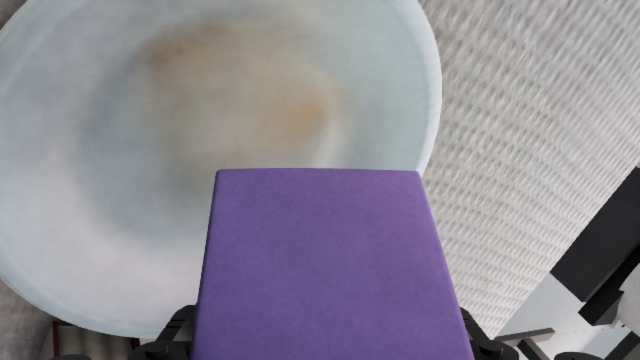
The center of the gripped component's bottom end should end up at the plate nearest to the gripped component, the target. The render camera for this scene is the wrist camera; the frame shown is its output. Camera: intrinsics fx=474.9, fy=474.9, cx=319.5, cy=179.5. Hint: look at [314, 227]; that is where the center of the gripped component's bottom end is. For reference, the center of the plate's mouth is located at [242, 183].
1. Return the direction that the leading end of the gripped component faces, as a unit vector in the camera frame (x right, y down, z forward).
[-0.03, -0.78, 0.63]
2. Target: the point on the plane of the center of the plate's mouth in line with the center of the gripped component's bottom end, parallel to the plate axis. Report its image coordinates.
[290, 192]
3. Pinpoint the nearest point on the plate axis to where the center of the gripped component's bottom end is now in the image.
[262, 220]
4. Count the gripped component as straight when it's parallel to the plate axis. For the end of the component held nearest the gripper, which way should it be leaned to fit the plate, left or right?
right
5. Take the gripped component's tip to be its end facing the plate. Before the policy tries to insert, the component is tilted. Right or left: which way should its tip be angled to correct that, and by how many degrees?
Left, 26 degrees
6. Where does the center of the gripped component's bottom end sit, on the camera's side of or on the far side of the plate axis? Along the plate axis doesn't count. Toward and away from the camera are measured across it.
far side
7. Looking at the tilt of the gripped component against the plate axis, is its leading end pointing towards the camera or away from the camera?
towards
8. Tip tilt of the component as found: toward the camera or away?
As found, the tip is tilted 4° toward the camera.
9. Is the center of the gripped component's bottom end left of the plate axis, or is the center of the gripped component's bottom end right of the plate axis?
right
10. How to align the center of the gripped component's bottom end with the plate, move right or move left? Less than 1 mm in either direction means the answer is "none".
left
